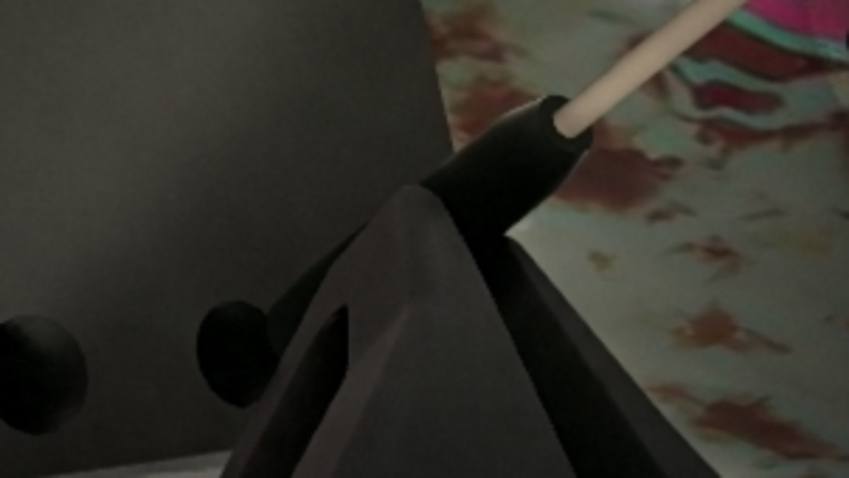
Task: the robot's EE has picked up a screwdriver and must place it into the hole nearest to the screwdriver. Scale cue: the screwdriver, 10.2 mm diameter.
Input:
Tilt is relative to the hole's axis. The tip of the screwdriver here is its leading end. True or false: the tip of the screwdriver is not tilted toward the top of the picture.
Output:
True
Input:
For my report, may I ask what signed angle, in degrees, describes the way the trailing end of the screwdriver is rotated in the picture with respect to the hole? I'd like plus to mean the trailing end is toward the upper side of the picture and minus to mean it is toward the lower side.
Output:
+12°
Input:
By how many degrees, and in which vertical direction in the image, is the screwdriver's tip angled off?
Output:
12° down
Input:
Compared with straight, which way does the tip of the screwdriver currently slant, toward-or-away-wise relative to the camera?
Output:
Away from the camera
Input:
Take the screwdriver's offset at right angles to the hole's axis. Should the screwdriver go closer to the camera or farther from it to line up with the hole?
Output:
Farther
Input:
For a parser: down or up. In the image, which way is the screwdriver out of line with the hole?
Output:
down
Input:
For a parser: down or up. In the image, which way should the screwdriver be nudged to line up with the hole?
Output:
up
